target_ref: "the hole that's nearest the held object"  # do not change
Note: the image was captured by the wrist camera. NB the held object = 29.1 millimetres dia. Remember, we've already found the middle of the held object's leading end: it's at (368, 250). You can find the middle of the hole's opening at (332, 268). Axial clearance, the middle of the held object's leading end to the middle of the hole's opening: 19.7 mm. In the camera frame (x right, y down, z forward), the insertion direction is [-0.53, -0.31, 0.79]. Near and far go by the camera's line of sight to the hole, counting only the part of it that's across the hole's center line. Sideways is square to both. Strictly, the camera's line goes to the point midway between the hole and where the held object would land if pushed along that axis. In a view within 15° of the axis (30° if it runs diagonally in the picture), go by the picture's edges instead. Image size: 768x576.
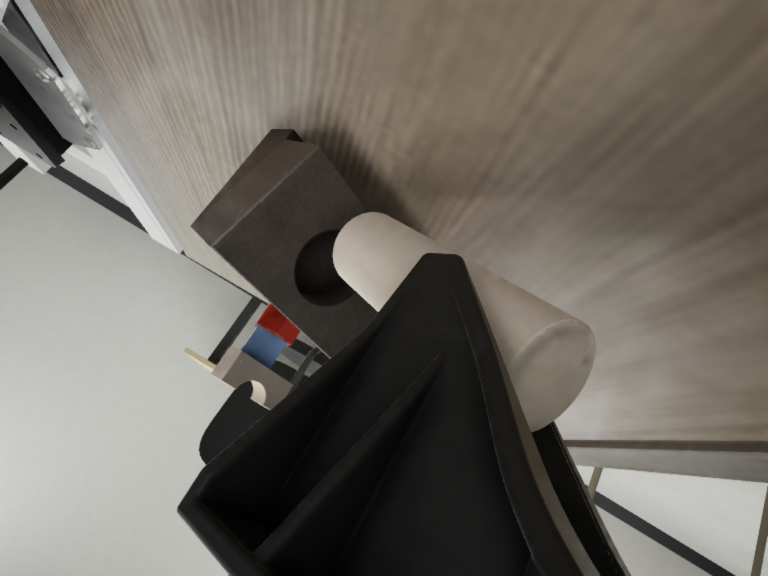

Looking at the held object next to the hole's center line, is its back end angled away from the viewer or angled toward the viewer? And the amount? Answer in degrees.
1 degree toward
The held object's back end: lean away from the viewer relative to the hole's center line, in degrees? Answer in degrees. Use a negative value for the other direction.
-1
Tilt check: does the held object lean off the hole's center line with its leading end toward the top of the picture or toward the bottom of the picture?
Up
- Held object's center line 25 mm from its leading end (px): (402, 274)
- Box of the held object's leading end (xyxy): [332, 211, 402, 286]
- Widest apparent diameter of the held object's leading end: 78 px
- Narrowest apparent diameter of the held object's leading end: 65 px
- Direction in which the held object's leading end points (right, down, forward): [-0.47, -0.38, 0.79]
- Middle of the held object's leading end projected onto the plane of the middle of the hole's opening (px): (344, 238)
